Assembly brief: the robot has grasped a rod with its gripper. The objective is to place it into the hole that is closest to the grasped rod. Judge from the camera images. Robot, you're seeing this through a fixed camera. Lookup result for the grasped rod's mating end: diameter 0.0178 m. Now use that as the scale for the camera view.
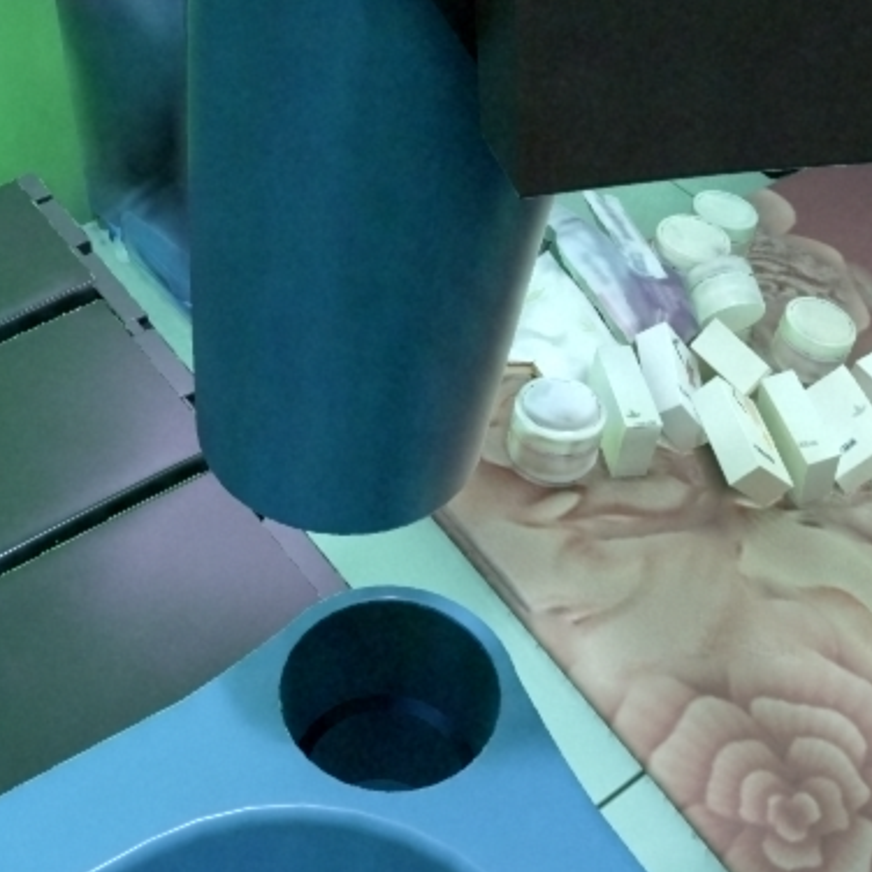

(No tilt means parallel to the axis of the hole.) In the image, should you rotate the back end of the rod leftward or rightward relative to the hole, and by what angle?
Leftward, 4°
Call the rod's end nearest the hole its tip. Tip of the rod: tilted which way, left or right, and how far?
4° to the left
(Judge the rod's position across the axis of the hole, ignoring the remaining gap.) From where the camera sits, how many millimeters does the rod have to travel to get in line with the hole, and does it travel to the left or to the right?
4.4 mm, to the right
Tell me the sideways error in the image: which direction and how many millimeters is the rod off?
Left, 4.4 mm
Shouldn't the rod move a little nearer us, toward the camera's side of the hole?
No
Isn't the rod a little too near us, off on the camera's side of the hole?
Yes
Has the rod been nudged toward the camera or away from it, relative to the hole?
Toward it
